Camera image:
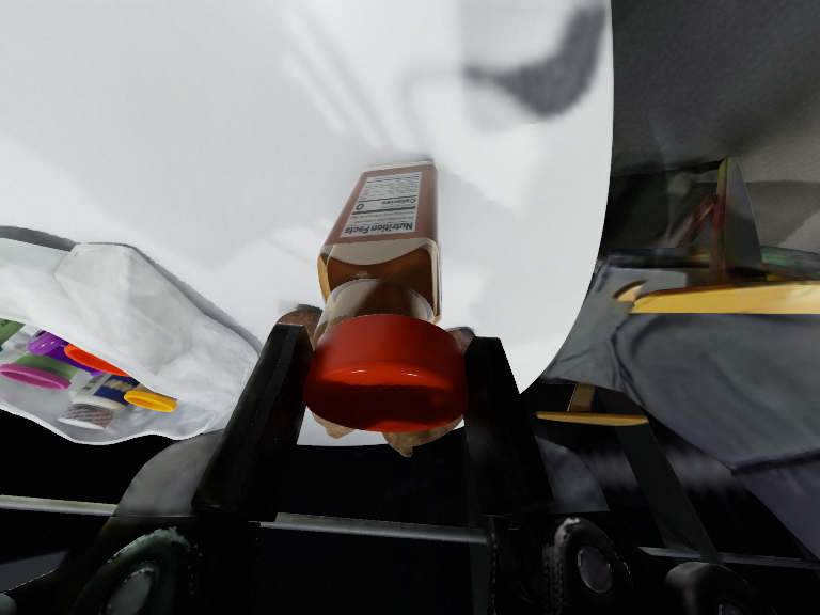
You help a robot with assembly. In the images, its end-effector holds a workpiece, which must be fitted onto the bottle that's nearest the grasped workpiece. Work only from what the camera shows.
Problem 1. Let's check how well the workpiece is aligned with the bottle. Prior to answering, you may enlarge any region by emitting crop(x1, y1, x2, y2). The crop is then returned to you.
crop(280, 260, 530, 510)
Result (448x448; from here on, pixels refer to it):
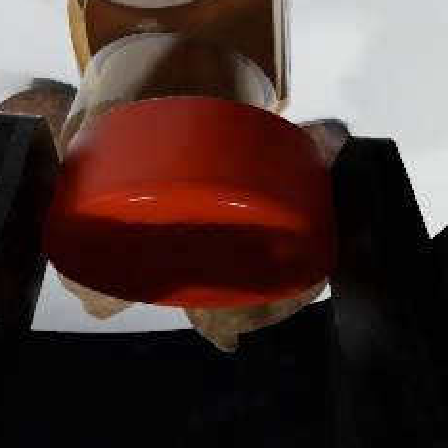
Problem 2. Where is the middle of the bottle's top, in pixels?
[168, 166]
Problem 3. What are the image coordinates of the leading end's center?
[199, 179]
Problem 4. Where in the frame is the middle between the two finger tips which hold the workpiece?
[200, 147]
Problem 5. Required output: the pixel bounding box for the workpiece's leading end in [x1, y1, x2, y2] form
[65, 94, 328, 233]
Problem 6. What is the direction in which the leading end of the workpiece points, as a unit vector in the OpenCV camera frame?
[0.01, -0.74, 0.67]
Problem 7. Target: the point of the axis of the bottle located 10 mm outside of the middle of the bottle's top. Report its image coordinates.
[158, 219]
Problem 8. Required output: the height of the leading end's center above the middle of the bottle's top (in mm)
2.8
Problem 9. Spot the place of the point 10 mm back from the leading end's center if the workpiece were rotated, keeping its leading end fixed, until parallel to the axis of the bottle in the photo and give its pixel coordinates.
[192, 235]
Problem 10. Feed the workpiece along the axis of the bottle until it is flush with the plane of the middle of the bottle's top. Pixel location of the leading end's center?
[201, 164]
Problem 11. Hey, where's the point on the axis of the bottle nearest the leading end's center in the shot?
[166, 180]
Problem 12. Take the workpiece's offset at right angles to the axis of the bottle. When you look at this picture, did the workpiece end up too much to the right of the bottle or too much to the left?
right
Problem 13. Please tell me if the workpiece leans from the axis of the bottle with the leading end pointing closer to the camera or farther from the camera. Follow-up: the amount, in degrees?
1° farther
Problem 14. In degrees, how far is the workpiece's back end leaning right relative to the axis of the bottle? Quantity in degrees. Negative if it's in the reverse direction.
3
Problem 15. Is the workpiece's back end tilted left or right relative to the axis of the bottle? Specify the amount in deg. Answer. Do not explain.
3° right
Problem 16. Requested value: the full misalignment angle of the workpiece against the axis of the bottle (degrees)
3
